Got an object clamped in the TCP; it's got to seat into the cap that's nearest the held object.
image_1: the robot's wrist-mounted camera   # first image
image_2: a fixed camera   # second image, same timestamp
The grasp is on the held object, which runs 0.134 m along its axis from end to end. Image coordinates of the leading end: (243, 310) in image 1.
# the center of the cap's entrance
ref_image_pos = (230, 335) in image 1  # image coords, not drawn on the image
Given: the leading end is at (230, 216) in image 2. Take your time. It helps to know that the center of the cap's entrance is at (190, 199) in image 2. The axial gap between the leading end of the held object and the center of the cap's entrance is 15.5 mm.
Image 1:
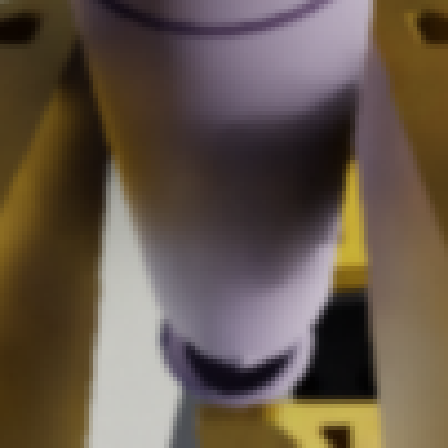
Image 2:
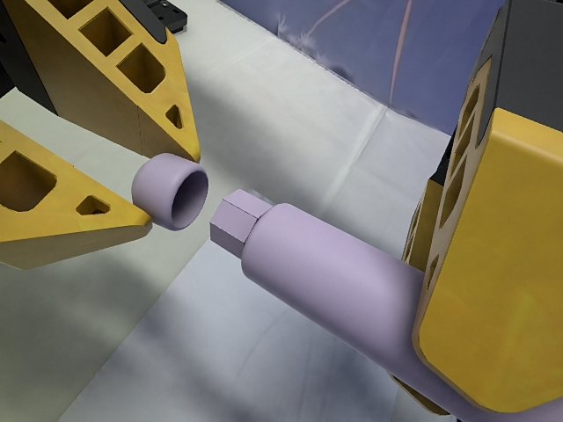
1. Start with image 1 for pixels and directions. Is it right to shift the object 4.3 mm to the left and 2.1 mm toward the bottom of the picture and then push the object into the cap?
No. Tilt the object's back end 7.6 deg to the left and 10.7 deg toward the bottom of the picture, pivoting on its leading end. Then make that move, and slide it straight in.
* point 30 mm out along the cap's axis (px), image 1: (188, 314)
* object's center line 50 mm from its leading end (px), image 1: (233, 157)
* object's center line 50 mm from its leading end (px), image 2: (408, 319)
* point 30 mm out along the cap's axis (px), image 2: (282, 237)
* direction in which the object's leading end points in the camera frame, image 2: [-0.81, -0.43, 0.40]
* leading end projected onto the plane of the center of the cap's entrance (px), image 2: (183, 197)
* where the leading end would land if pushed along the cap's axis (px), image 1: (259, 321)
